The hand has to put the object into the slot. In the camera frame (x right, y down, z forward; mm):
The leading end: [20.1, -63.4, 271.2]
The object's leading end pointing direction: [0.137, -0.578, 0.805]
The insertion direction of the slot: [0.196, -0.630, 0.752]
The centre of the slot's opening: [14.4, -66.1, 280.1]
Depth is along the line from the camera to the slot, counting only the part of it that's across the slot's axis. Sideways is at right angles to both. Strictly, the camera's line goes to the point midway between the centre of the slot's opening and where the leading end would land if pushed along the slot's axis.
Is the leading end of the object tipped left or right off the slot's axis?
Left
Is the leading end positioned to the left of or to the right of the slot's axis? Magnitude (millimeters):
Right, 6.2 mm
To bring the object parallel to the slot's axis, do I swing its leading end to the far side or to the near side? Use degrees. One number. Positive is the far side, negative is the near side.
-5
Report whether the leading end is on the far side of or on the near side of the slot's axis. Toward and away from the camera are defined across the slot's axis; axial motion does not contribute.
Near side
